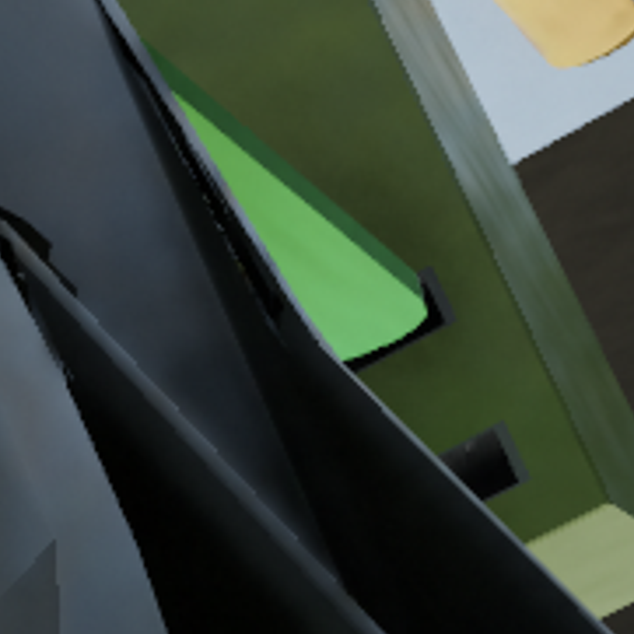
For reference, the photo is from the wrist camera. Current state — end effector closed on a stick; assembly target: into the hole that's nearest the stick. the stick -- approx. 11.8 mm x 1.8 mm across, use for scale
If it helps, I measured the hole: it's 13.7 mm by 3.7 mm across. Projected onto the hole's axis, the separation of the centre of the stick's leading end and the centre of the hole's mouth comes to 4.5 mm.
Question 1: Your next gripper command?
Swing the stick's tail end 4.1° down in the image, pivoting on its leading end. Twist it 9.8° counterclockwise, as seen from its tail end. Move the stick 2.8 mm left and 0.9 mm up in the image. Then push it straight in.

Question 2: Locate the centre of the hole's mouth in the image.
[338, 349]

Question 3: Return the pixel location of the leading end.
[355, 342]

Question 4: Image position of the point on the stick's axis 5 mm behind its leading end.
[324, 317]

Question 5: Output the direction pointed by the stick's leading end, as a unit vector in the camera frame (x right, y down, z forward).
[0.44, 0.32, 0.84]

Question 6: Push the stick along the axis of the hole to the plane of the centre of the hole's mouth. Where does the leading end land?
[381, 358]

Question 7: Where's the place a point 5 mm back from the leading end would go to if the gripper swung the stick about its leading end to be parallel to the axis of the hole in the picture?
[325, 323]

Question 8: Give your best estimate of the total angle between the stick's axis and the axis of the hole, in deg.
4.2°
